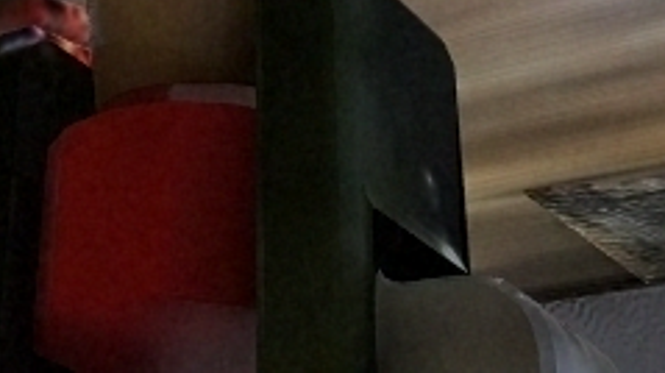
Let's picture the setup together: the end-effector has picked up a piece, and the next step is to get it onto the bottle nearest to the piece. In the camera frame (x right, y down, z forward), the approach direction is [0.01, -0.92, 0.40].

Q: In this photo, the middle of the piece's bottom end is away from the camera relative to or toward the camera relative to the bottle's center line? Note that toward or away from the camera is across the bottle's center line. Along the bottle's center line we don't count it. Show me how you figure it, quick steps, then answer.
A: Leading end at [197, 165], bottle at [202, 118]
Gap along the axis ≈ 5.3 mm
Pushed straight on, it lands at [197, 102]
Its miss has a component of 15.4 px toward the camera
Scale that way ≈ 3.93 px/mm
Offset = 15.4 / 3.93 = 3.9 mm
Answer: toward
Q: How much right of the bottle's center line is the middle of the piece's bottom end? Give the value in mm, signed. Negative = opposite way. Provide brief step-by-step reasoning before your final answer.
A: Leading end at [197, 165], bottle at [202, 118]
Gap along the axis ≈ 5.3 mm
Pushed straight on, it lands at [197, 102]
Its miss has a component of 4.9 px left
Scale that way ≈ 12.22 px/mm
Offset = 4.9 / 12.22 = 0.4 mm
Answer: -0.4
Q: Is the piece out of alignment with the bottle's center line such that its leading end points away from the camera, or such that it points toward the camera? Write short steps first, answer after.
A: If it were straight, the piece would be seen about 73° from end-on
It's seen about 66° from end-on
Its tail end leans 73 - 66 = 7° toward the camera, so its leading end points away from the camera
Answer: away
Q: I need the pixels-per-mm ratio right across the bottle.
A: 12.1
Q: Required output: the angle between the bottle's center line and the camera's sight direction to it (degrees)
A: 72°
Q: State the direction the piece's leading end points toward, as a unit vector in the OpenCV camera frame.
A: [0.03, -0.87, 0.50]
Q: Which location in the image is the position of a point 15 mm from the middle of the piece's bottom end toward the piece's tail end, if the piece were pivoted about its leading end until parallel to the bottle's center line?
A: [195, 355]
